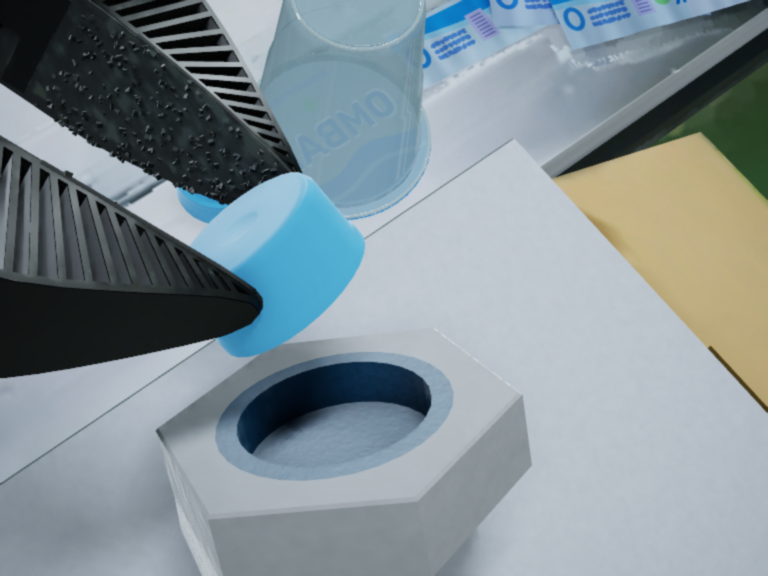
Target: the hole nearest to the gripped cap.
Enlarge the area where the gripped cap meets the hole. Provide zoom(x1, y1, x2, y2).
zoom(80, 140, 510, 570)
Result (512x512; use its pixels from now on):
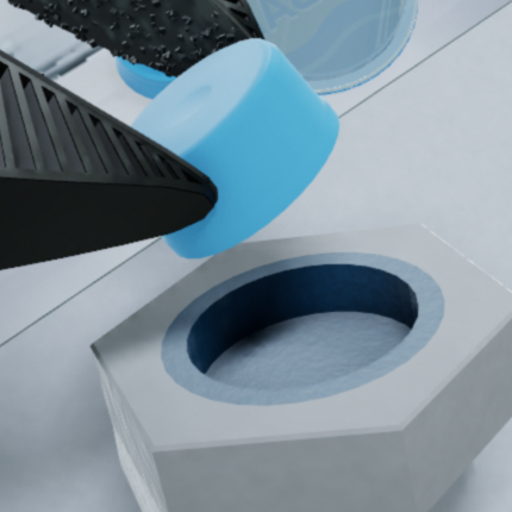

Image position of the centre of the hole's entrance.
(302, 321)

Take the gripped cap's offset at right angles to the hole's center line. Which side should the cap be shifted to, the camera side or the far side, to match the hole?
The camera side, 1 mm.

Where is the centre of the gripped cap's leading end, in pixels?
(253, 179)

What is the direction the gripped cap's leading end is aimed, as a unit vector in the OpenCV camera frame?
[0.58, 0.69, 0.43]

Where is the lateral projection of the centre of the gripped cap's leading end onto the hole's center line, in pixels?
(271, 178)

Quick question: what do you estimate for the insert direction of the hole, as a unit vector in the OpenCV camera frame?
[0.16, 0.90, 0.41]

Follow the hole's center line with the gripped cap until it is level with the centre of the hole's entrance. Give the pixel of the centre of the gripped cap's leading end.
(284, 322)

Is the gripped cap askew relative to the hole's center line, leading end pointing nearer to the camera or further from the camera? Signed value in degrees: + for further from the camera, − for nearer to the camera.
2

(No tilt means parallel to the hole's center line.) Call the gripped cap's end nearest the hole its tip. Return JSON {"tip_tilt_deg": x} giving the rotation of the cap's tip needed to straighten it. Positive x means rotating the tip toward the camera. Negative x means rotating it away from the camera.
{"tip_tilt_deg": 2}

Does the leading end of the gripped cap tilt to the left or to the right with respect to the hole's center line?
right

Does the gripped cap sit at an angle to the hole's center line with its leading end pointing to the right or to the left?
right

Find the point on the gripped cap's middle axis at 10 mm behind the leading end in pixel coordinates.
(213, 134)

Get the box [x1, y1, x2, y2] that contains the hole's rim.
[186, 264, 417, 389]
